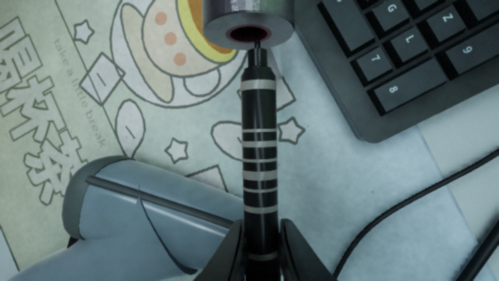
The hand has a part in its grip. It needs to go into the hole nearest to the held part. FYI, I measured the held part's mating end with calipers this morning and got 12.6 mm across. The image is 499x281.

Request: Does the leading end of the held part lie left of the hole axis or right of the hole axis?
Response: right
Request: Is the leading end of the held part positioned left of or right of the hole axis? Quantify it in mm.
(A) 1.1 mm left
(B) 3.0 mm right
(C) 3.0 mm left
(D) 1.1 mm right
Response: B
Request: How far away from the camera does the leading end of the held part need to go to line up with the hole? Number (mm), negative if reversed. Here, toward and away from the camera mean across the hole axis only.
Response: 3.0
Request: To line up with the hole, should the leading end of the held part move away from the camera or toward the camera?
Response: away
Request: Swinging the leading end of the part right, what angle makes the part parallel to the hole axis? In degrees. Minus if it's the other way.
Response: 0
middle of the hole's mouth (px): [248, 34]
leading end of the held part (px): [257, 39]
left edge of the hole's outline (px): [230, 35]
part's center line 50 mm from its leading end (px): [260, 182]
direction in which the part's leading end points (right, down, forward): [-0.02, -1.00, -0.04]
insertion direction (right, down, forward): [-0.02, -1.00, -0.02]
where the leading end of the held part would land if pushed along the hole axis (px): [257, 30]
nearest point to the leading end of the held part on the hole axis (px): [248, 42]
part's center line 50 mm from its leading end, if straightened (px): [259, 182]
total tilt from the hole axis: 1°
